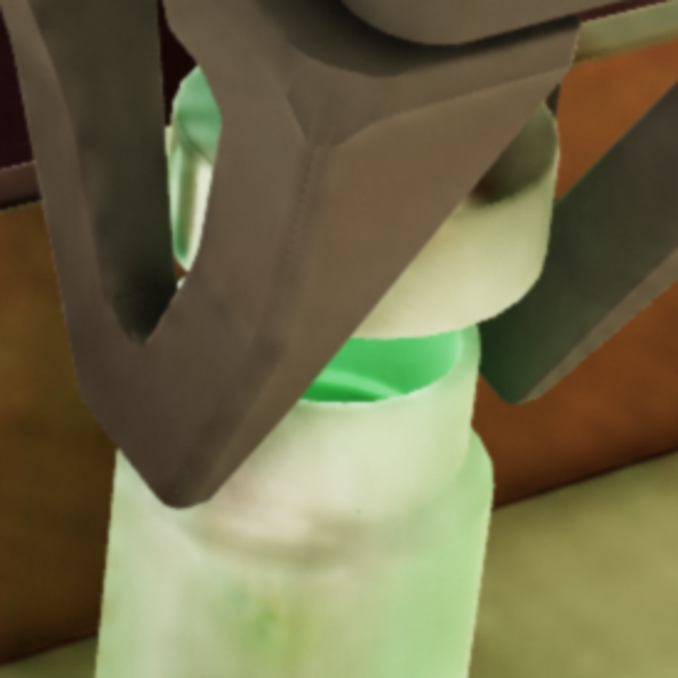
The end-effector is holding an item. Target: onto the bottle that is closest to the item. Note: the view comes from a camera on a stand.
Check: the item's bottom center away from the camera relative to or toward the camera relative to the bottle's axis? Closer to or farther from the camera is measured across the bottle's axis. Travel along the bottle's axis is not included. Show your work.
Bottom at (354, 239), bottle at (323, 323)
Gap along the axis ≈ 9.3 mm
Pushed straight on, it lands at (342, 341)
Its miss has a component of 16.3 px toward the camera
Scale that way ≈ 6.77 px/mm
Offset = 16.3 / 6.77 = 2.4 mm
So: toward
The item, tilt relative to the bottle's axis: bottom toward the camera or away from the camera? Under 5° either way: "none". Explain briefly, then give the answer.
Bottom at (354, 239)
10 mm back along its center line: (366, 127)
If it were straight, that would be at (368, 127)
The difference has a component of 0.3 px toward the camera
At about 6.51 px/mm, that's 0.3 / 6.51 = 0.0 mm
Its tail end leans asin(0.0 / 10) = 0° that way
So: none
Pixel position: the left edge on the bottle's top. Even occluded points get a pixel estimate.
(162, 304)
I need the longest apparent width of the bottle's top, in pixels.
319
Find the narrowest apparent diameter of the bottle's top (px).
167
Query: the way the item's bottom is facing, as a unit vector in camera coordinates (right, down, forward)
[-0.13, 0.86, 0.49]
